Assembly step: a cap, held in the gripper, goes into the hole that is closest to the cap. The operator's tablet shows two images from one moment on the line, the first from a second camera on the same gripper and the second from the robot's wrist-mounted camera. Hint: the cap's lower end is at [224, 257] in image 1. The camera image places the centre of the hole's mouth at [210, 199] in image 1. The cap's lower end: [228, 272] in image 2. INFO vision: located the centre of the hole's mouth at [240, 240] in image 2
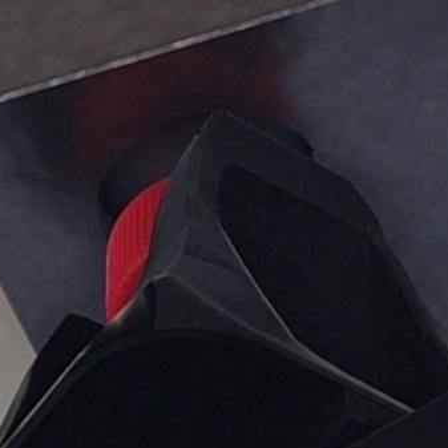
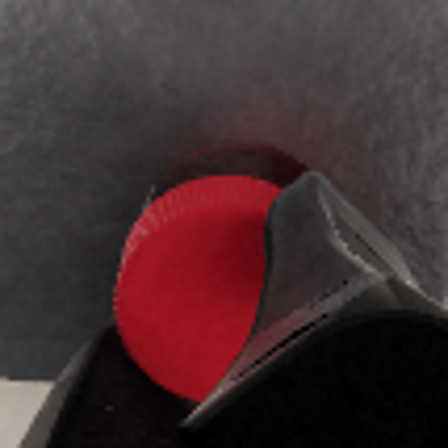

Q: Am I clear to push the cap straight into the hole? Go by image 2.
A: No. Swing the cap's back end 7° left and 4° closer to the camera, pivoting on its leading end. Then guide it straight in.
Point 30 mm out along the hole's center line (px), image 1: [247, 365]
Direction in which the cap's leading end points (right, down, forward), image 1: [0.00, -0.61, 0.79]
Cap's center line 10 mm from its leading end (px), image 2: [225, 307]
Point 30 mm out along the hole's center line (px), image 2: [210, 323]
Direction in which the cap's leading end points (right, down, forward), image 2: [-0.05, -0.30, 0.95]
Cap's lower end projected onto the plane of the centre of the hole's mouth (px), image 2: [239, 242]
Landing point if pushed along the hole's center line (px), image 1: [210, 197]
